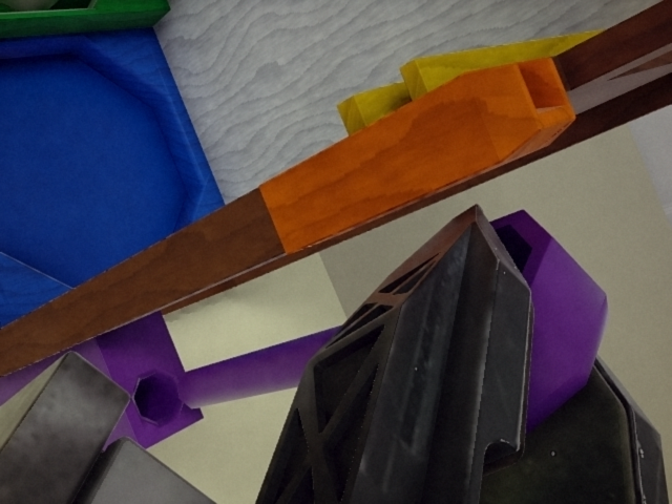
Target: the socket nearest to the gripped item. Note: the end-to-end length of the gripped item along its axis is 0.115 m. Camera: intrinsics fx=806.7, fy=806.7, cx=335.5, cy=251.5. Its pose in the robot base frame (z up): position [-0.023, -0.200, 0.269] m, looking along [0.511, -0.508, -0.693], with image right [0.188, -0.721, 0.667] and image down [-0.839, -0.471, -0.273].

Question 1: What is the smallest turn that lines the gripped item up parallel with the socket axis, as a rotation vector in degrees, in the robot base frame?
[6, 6, 0]
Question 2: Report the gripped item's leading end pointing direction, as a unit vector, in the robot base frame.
[0.10, -0.11, -0.99]
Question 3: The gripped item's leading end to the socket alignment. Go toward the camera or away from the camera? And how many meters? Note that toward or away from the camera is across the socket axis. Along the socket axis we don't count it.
toward, 0.0046 m
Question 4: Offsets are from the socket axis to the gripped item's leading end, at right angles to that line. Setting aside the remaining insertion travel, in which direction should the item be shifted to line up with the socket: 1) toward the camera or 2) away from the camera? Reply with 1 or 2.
1
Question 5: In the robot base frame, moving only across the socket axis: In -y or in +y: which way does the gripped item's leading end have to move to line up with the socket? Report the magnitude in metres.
+y, 0.0040 m
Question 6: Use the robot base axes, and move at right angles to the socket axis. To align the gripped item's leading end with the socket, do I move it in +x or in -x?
-x
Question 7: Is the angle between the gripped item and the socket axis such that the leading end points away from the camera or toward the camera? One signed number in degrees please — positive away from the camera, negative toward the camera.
+8
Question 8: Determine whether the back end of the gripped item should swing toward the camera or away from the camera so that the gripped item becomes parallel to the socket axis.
away
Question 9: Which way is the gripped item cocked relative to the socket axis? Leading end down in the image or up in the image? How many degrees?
up, 1°
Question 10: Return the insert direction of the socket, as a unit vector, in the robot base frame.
[0.00, 0.00, -1.00]
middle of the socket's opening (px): x=158, y=397
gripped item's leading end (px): x=190, y=390
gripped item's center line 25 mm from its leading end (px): x=238, y=378
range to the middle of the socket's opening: 20.6 cm
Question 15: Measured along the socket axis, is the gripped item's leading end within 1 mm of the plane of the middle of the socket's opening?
no
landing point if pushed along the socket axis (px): x=174, y=394
